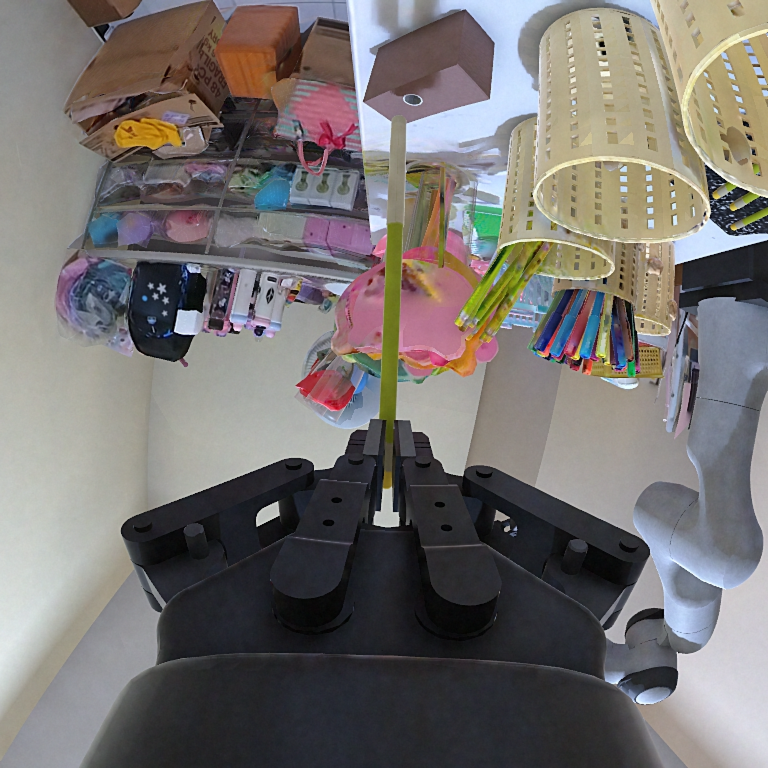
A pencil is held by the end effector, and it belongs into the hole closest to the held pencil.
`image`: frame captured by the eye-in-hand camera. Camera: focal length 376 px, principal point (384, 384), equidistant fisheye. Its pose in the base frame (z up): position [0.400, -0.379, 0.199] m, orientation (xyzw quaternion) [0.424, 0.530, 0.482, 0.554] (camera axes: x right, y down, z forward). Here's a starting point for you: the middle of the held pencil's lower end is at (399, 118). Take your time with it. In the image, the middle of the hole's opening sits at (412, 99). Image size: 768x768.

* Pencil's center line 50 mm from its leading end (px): (396, 200)
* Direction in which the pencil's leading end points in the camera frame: [0.04, -1.00, 0.00]
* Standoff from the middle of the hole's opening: 19 mm
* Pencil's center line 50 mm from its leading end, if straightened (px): (381, 202)
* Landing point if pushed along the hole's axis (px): (405, 92)
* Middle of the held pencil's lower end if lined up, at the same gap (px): (407, 125)
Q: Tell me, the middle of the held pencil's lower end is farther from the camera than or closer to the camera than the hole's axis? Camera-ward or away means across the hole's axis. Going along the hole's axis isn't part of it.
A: Closer
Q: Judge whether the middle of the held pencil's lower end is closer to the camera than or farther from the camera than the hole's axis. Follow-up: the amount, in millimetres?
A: Closer, 6 mm
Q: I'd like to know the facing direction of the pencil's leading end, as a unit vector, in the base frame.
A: [0.09, -0.13, -0.99]
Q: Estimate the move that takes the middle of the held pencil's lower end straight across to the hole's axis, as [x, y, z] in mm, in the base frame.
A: [5.8, 4.6, 0.0]
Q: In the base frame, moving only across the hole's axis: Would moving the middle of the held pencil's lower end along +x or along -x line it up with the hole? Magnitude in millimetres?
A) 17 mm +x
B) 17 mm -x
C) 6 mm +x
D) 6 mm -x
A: C
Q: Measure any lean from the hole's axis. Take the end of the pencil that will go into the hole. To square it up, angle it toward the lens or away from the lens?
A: Toward the lens
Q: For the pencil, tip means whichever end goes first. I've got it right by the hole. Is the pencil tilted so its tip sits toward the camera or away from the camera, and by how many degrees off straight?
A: Tip away from the camera, 5°
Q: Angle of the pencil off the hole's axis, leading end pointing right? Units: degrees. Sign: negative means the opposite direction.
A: -7
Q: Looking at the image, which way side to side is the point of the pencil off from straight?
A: Left
